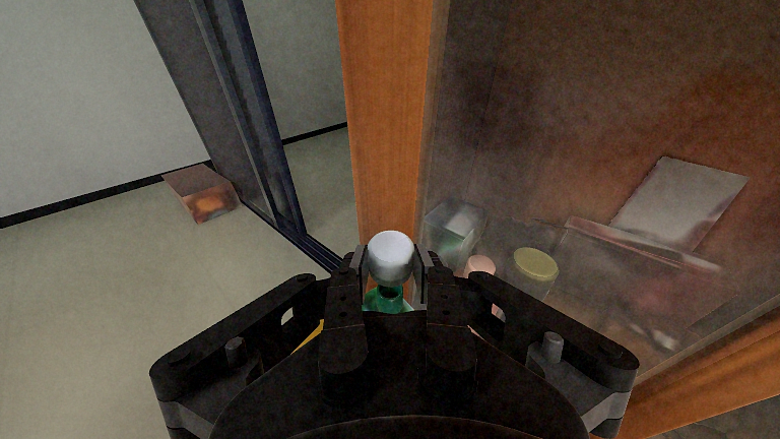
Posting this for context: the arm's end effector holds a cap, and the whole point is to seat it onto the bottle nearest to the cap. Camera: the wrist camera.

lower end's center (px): (390, 267)
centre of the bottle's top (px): (390, 288)
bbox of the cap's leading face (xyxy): [368, 250, 412, 287]
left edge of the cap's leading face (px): (368, 267)
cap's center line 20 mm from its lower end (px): (390, 249)
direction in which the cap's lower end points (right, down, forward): [0.00, 0.72, 0.69]
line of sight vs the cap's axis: 34.7 degrees
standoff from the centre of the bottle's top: 35.9 mm
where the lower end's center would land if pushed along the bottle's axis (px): (390, 297)

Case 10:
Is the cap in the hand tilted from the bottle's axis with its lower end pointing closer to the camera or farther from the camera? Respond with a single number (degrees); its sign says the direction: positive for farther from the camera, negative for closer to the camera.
+6.1

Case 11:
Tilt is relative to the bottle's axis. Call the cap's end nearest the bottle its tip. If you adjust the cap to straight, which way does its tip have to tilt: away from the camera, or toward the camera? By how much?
Toward the camera, 6.1 degrees

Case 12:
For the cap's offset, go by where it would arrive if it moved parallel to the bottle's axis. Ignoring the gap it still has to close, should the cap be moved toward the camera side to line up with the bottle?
No
